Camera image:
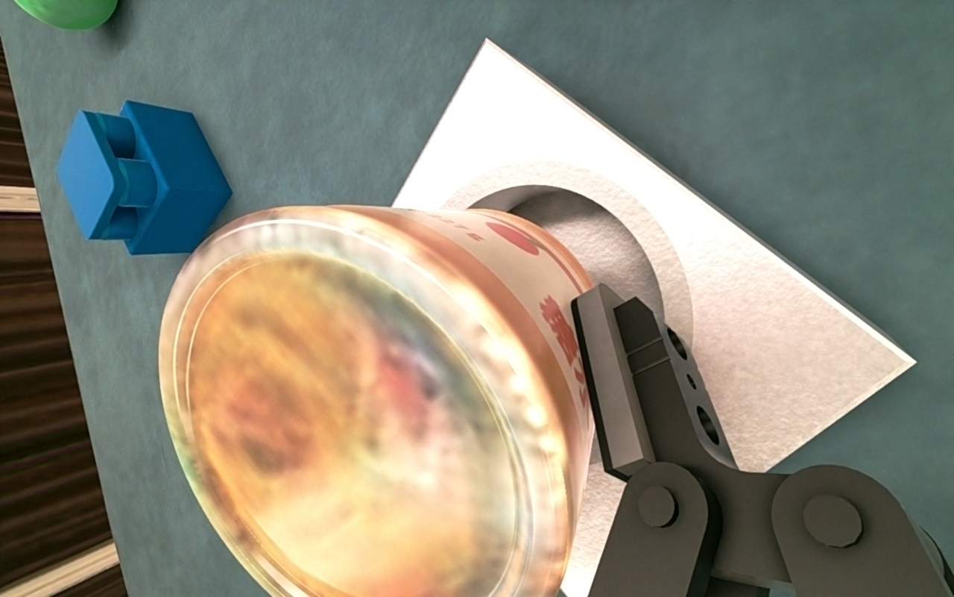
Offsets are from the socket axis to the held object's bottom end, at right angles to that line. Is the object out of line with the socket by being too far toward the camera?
No
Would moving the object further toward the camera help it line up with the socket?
Yes
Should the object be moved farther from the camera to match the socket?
No
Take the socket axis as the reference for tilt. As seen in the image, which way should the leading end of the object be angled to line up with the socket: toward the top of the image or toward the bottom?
bottom
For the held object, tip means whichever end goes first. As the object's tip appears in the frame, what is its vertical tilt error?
Tip tilted up
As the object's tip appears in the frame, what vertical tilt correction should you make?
Tip tilted down
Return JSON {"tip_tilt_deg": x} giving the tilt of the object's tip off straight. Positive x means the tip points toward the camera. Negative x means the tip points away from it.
{"tip_tilt_deg": -3}
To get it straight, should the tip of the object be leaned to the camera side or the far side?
Lean it 3° to the camera side.
